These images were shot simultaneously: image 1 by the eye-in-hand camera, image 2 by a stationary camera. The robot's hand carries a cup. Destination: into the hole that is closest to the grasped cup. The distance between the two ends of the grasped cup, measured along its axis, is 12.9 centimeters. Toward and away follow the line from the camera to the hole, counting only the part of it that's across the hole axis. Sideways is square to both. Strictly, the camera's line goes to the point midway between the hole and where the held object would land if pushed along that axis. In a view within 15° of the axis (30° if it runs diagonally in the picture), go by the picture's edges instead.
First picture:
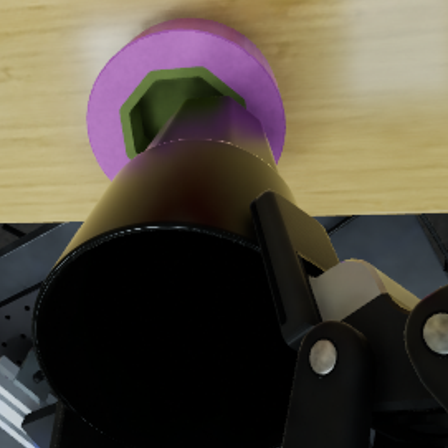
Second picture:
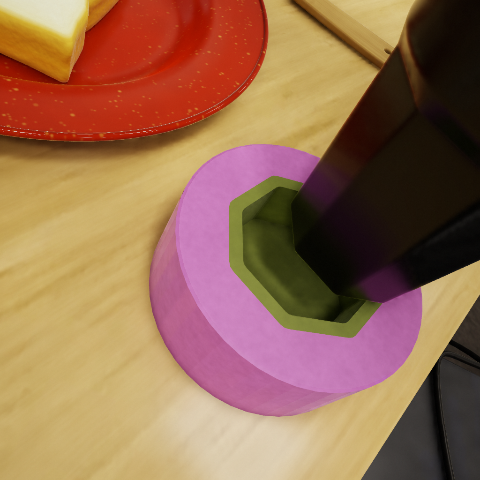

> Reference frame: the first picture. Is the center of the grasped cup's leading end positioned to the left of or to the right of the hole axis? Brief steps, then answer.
Leading end at (212, 143), hole at (183, 129)
Gap along the axis ≈ 4.6 mm
Pushed straight in, it lands at (213, 139)
Its miss has a component of 30.7 px to the right
Scale that way ≈ 1.95 px/mm
Offset = 30.7 / 1.95 = 15.7 mm
Answer: right
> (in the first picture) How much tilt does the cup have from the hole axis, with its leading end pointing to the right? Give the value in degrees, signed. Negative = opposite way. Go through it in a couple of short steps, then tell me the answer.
Leading end at (212, 143)
50 mm back along its center line: (205, 193)
If it were straight, that would be at (206, 192)
The difference has a component of 1.3 px to the left
At about 2.49 px/mm, that's 1.3 / 2.49 = 0.5 mm
Its back end leans asin(0.5 / 50) = 1° that way, so its leading end points to the right
Answer: 1
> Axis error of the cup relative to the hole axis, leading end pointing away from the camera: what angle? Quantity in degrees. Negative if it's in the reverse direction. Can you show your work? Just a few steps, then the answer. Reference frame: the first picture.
If it were straight, the cup would be seen about 23° from end-on
It's seen about 24° from end-on
Its back end leans 24 - 23 = 1° further from the camera, so its leading end points nearer to the camera
Answer: -1
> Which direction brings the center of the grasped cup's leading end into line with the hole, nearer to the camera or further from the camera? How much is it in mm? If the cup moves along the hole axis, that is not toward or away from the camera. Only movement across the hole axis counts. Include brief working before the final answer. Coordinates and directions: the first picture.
The first picture: leading end at (212, 143), hole at (183, 129)
The second picture: leading end at (349, 239), hole at (310, 250)
Let g be the gap along the axis, d the offset away from the first picture's camera, and s the offset to the right in the first picture
s ≈ 15.8 mm
In the first picture it looks 2.7 mm out along the axis: 0.38 g + 0.92 d - 0.08 s = 2.7
In the second picture it looks 13.4 mm out along the axis: 0.69 g - 0.23 d + 0.68 s = 13.4
Solving: g = 4.6 mm, d = 2.4 mm
Answer: nearer, 2.4 mm
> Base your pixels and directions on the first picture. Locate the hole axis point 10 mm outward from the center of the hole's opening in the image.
(181, 136)
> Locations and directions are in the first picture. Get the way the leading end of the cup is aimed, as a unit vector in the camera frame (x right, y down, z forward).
[0.11, -0.33, 0.94]
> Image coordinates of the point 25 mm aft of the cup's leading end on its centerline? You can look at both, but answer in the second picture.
(391, 203)
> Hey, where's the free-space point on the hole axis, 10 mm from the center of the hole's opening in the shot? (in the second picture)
(324, 236)
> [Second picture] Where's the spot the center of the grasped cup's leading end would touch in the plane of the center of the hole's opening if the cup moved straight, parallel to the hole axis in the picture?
(342, 245)
